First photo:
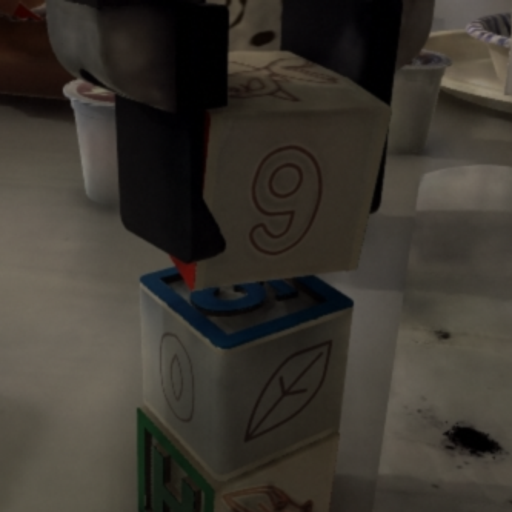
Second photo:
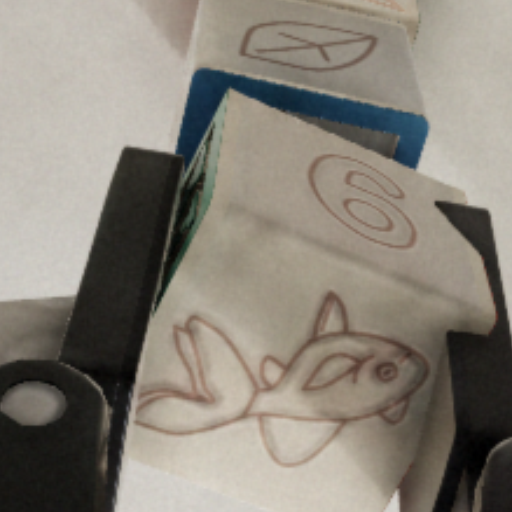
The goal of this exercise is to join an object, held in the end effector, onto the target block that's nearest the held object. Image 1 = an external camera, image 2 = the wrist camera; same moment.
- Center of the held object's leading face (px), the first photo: [243, 239]
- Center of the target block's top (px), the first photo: [245, 288]
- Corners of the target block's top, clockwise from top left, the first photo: [135, 275], [264, 241], [358, 302], [220, 349]
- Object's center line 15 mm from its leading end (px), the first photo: [253, 162]
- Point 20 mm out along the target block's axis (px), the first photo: [249, 187]
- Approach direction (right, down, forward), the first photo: [-0.04, 0.88, 0.47]
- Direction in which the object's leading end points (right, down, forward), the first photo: [-0.11, 0.85, 0.52]
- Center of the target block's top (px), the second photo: [287, 195]
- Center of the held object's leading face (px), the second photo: [292, 242]
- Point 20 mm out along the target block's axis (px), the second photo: [286, 288]
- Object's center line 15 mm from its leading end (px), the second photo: [292, 307]
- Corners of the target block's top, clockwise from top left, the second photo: [193, 66], [435, 119], [372, 313], [145, 268]
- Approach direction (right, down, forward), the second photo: [-0.04, -0.42, 0.91]
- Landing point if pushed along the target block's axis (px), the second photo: [292, 197]
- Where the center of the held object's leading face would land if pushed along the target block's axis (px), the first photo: [241, 289]

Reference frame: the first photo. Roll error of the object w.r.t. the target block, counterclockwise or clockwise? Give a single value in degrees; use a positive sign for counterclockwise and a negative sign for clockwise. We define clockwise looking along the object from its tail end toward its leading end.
-12

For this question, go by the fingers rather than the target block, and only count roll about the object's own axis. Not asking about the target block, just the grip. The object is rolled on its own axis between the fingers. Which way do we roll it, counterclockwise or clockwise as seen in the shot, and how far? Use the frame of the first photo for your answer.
Counterclockwise, 15°

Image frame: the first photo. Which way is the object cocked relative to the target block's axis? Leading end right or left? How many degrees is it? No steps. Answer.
Left, 4°

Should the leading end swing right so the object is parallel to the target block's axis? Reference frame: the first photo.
Yes

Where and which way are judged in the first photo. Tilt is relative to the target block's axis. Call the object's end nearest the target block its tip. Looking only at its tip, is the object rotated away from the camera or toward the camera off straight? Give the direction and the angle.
Away from the camera, 3°
